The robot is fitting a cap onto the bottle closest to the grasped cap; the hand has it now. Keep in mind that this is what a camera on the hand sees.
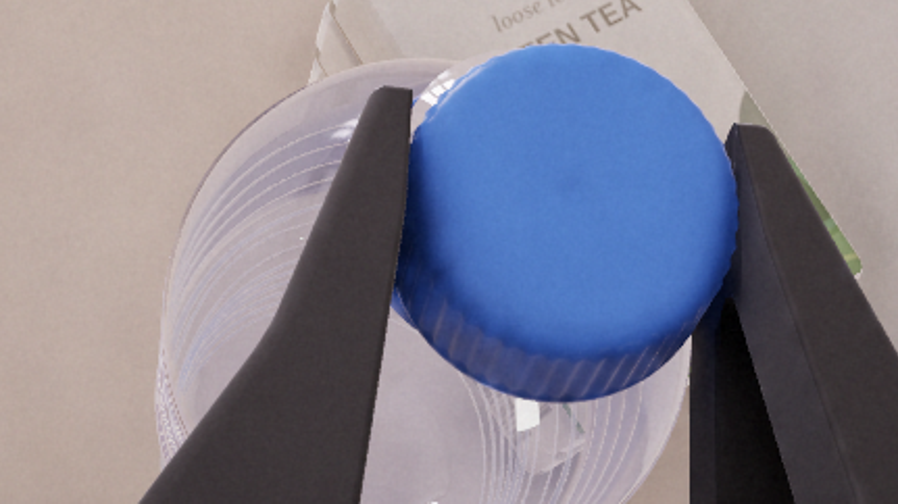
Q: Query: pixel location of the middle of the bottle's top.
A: [530, 170]

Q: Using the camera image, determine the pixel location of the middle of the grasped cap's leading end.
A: [551, 243]

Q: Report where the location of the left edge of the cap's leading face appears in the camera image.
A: [387, 237]

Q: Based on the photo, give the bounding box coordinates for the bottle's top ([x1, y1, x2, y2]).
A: [399, 49, 657, 299]

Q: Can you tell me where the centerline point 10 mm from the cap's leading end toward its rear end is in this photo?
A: [569, 202]

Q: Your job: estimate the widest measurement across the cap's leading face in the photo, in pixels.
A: 329

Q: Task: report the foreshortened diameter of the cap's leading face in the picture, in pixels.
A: 303

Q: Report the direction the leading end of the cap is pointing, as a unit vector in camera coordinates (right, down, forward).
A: [-0.12, 0.41, 0.91]

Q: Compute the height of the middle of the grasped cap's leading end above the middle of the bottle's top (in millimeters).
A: 5.8

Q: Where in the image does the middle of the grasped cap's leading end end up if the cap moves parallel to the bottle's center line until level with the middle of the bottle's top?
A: [536, 261]

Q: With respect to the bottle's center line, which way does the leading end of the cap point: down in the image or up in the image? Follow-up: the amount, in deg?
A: 3° down

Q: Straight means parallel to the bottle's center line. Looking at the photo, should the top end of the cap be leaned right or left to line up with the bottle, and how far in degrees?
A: Right, 5°

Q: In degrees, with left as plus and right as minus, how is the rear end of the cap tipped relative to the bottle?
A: +5°

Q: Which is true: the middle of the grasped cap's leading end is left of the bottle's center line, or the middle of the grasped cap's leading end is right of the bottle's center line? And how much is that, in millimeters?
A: 0.4 mm right

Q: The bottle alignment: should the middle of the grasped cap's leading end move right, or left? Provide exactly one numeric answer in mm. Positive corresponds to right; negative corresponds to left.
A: -0.4

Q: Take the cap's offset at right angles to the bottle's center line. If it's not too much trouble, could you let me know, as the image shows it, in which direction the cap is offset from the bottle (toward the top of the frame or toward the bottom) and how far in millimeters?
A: Toward the bottom of the frame, 9.0 mm

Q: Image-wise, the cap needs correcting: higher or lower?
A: Higher
